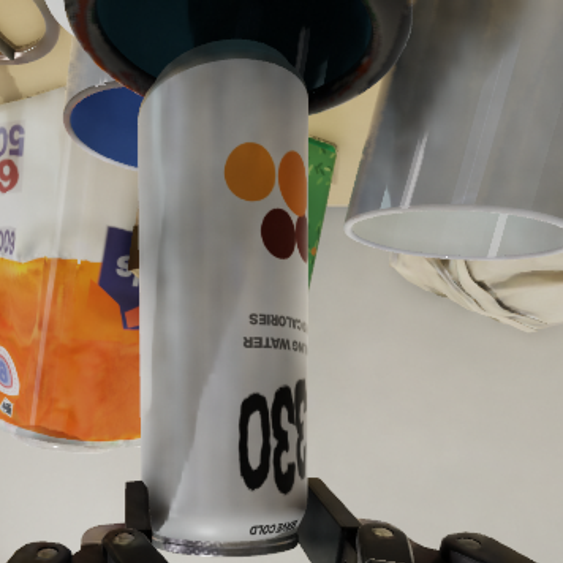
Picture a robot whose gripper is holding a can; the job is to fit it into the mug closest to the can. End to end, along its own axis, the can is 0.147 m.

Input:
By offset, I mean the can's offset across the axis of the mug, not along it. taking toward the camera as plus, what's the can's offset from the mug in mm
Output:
-3.7 mm
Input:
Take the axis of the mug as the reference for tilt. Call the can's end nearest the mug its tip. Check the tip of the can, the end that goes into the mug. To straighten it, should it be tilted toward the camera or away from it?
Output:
Toward the camera
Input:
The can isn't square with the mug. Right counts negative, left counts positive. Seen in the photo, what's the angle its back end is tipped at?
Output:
-11°
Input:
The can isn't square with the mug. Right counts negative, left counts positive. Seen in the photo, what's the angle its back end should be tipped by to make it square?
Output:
11°
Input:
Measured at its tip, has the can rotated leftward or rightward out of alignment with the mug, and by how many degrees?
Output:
Leftward, 11°
